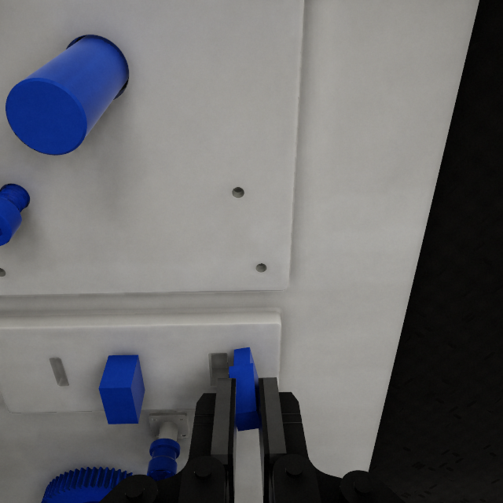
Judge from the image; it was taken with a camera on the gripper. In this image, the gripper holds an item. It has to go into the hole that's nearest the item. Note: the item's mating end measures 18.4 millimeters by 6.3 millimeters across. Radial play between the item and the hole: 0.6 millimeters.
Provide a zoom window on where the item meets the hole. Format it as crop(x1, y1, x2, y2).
crop(180, 320, 320, 460)
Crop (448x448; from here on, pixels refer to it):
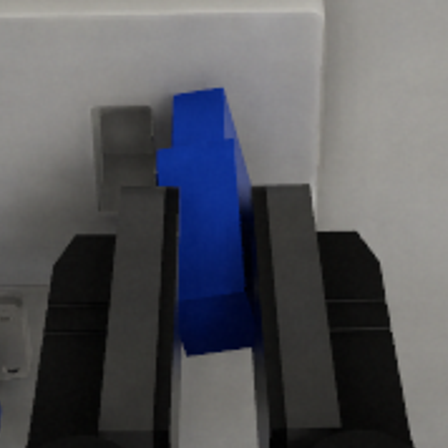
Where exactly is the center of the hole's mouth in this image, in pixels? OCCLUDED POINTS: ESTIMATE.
(124, 161)
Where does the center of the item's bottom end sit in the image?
(213, 142)
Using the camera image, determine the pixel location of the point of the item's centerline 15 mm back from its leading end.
(214, 239)
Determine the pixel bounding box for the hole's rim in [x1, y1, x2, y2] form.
[90, 106, 156, 213]
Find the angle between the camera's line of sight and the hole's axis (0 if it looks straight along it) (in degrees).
48
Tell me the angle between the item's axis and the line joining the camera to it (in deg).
47
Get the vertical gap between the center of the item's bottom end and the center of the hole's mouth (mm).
2
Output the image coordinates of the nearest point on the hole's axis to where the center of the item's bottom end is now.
(123, 172)
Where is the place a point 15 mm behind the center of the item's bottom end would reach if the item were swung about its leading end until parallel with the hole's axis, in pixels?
(215, 240)
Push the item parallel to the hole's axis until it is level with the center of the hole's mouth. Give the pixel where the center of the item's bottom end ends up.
(213, 131)
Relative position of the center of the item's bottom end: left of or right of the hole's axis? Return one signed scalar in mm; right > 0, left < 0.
11
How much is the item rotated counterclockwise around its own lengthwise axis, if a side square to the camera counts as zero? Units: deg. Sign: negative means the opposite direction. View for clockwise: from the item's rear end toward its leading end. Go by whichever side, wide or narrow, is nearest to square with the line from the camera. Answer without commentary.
11
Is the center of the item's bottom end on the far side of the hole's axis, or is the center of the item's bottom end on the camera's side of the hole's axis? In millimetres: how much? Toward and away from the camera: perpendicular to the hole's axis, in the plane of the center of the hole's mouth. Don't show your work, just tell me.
5 mm to the camera's side
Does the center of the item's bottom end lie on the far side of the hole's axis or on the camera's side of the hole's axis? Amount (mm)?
5 mm to the camera's side
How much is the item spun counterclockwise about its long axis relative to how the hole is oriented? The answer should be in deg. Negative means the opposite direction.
11
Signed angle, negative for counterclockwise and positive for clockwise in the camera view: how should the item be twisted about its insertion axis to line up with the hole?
11°
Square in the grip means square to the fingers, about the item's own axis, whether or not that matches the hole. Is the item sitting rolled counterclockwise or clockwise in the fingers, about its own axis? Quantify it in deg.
12° counterclockwise
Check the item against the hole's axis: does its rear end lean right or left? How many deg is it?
1° left
